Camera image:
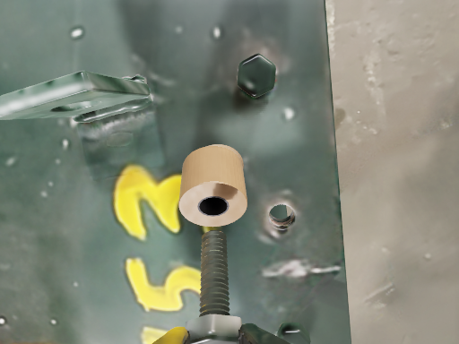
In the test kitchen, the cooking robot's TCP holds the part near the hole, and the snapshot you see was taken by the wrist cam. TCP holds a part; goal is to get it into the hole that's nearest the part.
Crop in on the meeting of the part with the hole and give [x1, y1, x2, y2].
[150, 154, 340, 344]
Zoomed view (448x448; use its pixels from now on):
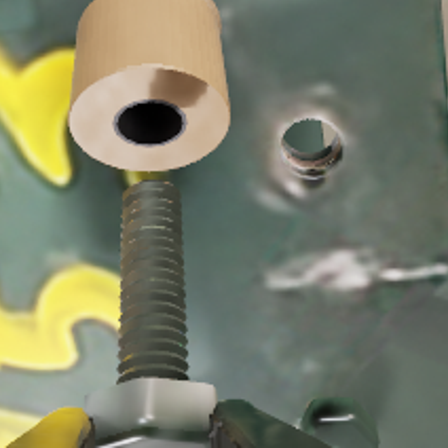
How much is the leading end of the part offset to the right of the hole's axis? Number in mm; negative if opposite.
0
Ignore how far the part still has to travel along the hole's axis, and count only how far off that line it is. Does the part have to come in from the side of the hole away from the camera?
Yes
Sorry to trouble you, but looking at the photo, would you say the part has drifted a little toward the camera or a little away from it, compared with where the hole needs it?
away
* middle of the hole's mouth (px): [150, 124]
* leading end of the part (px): [151, 193]
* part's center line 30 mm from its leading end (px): [153, 402]
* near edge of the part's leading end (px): [151, 176]
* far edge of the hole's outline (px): [150, 144]
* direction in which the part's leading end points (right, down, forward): [-0.05, -0.69, 0.72]
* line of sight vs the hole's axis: 50°
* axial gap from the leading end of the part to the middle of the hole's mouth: 12 mm
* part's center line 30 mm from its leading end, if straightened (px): [155, 400]
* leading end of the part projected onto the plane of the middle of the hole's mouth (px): [150, 136]
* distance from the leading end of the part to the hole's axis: 3 mm
